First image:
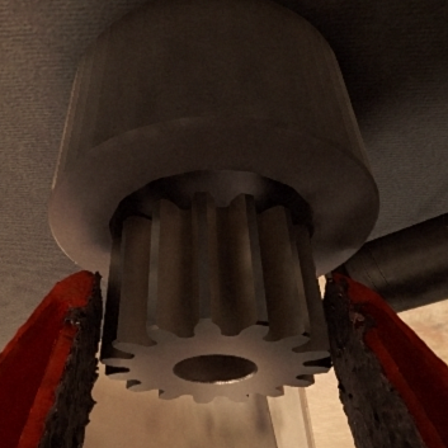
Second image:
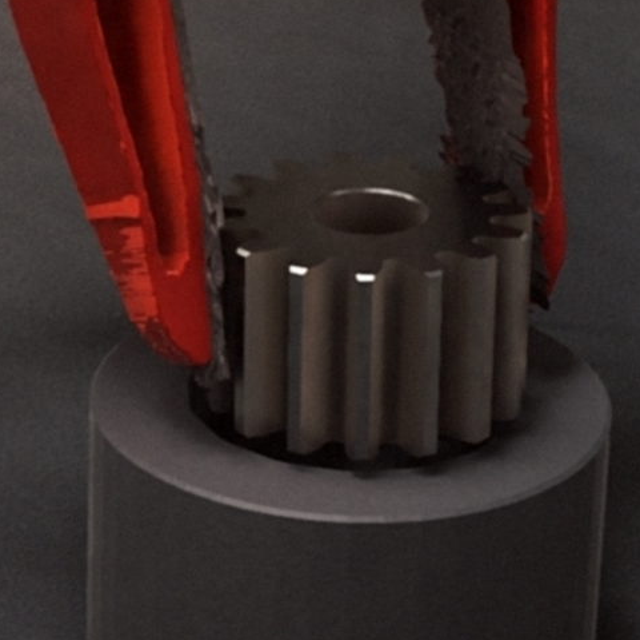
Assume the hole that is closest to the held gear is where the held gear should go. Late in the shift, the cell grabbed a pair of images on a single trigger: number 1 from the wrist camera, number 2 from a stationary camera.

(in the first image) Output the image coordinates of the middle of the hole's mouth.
(211, 234)
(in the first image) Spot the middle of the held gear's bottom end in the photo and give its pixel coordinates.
(210, 250)
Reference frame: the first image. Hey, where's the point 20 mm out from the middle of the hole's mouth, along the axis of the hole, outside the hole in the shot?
(215, 324)
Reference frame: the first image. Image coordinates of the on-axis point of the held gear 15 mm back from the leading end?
(212, 315)
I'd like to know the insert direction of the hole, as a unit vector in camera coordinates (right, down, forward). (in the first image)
[0.01, -0.78, 0.62]
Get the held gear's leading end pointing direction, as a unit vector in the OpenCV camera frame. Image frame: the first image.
[0.01, -0.76, 0.64]
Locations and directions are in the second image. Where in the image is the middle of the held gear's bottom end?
(363, 391)
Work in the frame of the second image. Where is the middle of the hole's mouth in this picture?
(351, 394)
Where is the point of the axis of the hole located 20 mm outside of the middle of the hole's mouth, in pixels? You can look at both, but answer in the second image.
(357, 257)
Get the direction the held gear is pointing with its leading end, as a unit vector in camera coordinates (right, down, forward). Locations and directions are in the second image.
[-0.04, 0.91, 0.41]
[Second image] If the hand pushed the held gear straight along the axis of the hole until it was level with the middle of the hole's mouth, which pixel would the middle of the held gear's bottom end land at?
(363, 405)
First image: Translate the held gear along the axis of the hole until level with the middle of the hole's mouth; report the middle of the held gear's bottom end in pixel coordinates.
(210, 242)
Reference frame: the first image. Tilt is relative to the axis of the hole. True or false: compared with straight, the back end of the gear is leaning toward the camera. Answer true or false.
true
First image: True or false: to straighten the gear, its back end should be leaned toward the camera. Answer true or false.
false
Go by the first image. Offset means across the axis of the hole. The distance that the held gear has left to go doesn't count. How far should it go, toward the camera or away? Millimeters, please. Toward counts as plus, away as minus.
+3.4 mm
